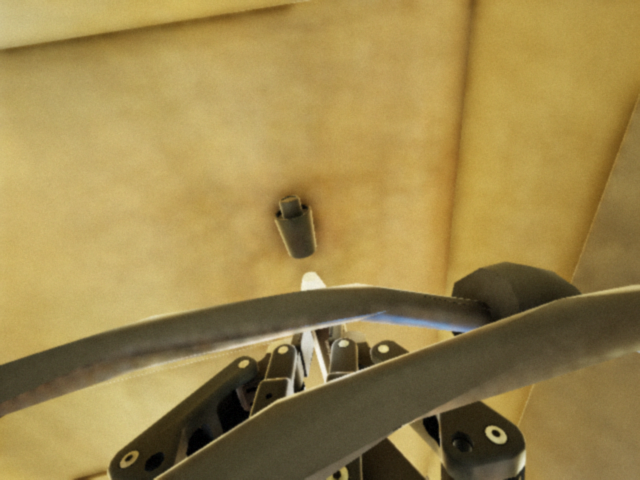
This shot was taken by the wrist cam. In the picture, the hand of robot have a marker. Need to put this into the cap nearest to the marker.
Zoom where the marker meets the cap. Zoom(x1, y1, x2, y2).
zoom(250, 220, 350, 320)
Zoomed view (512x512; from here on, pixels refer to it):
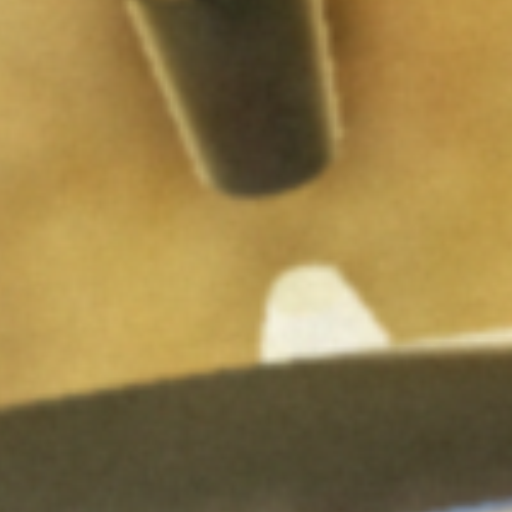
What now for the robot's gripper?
Swing the marker's rear end 4.7° nearer to the camera, pivoting on its leading end. Shift the marker 8.6 mm further from the camera. Then guide it straight in.
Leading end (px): (306, 291)
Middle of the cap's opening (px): (270, 156)
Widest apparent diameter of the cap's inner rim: 138 px
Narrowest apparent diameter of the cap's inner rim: 69 px
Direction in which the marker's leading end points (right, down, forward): [-0.17, -0.82, -0.55]
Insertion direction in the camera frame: [-0.20, -0.85, -0.48]
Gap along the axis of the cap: 12.0 mm
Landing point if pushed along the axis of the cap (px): (281, 197)
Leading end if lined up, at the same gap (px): (294, 246)
